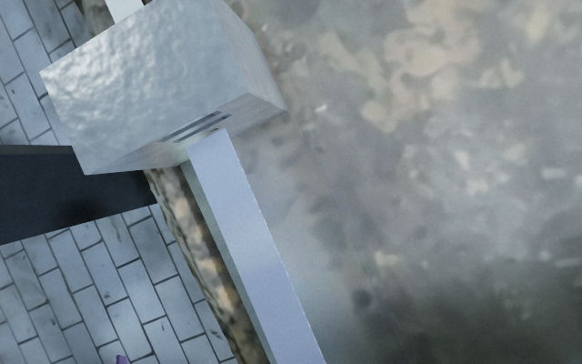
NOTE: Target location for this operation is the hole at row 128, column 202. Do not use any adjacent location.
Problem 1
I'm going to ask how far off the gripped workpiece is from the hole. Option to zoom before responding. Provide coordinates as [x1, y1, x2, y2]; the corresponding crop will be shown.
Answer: [80, 30, 340, 290]
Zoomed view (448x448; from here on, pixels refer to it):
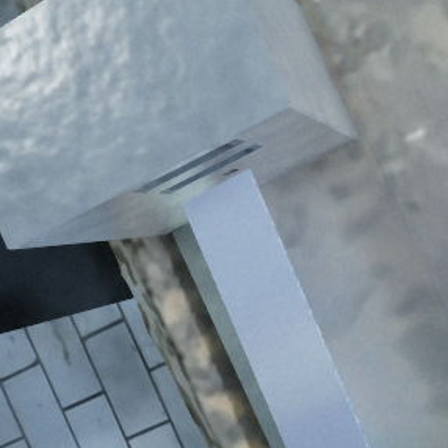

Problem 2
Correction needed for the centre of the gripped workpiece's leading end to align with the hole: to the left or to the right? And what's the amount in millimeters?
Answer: Right, 0.6 mm

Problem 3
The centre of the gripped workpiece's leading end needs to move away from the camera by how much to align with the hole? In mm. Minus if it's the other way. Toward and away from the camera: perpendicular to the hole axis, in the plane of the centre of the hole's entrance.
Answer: 6.8

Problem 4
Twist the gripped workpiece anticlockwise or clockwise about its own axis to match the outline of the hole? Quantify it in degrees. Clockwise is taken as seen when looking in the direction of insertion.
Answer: Clockwise, 5 deg

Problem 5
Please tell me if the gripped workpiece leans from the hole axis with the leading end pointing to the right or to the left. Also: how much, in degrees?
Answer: Right, 1 deg
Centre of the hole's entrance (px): (210, 169)
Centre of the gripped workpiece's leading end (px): (215, 186)
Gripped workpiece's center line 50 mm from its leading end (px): (299, 383)
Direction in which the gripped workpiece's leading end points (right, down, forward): [-0.39, -0.92, 0.00]
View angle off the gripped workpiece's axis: 78 deg
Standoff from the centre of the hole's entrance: 5.6 mm
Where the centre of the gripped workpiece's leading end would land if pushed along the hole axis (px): (205, 164)
